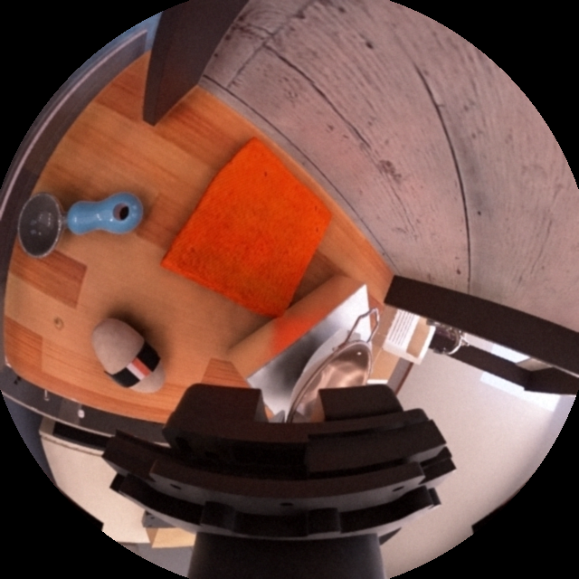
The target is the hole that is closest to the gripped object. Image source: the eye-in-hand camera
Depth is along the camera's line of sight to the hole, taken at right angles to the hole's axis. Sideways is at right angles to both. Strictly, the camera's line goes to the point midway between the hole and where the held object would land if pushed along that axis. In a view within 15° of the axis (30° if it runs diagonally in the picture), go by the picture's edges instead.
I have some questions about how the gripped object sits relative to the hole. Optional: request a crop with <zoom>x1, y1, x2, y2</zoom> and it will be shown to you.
<zoom>190, 250, 430, 490</zoom>
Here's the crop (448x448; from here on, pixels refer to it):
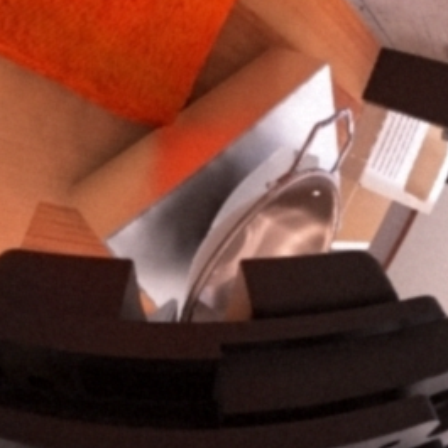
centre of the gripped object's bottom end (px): [226, 247]
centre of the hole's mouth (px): [266, 226]
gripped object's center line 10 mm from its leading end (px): [241, 257]
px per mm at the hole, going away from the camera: 0.9
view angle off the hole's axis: 60.1°
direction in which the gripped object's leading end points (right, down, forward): [-0.63, -0.21, 0.75]
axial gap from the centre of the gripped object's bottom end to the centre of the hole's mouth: 3.8 mm
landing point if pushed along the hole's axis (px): [221, 242]
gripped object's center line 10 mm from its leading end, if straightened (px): [240, 258]

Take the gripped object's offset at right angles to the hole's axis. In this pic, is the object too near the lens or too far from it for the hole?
Too near

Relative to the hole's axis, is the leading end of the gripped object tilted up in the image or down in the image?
down

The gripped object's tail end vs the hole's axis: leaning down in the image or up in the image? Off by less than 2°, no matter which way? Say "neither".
up

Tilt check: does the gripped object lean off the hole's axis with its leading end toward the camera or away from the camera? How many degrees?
toward, 1.5°
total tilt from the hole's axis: 4.1°
